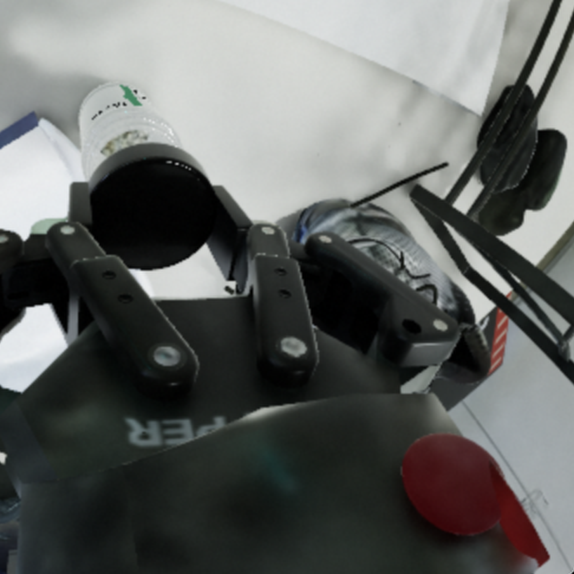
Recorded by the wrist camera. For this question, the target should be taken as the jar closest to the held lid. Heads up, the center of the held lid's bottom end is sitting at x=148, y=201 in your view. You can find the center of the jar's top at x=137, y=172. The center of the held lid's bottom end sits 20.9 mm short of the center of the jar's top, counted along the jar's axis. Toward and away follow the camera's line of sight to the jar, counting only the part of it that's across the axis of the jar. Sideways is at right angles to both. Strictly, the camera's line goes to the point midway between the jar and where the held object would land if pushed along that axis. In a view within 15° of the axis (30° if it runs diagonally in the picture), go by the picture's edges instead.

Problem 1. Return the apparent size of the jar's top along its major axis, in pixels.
100
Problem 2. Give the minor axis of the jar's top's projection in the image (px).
92
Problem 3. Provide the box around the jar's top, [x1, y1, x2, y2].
[87, 123, 185, 217]
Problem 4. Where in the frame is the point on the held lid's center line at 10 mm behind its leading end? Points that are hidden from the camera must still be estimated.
x=151, y=215
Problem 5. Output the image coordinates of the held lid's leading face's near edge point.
x=126, y=146
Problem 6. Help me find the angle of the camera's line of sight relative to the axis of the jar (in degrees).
22
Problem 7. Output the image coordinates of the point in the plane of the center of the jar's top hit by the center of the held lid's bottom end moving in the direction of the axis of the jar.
x=140, y=181
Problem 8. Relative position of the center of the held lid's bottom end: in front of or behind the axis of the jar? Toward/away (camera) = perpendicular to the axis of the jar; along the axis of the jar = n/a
behind
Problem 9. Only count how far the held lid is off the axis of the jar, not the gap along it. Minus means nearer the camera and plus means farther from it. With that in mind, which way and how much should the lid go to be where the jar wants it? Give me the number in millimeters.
-4.5 mm
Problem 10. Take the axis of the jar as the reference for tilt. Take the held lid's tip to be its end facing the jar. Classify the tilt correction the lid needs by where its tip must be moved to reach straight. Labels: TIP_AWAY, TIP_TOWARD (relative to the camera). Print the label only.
TIP_AWAY
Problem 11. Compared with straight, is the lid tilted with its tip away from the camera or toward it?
It's tilted with its tip toward the camera.
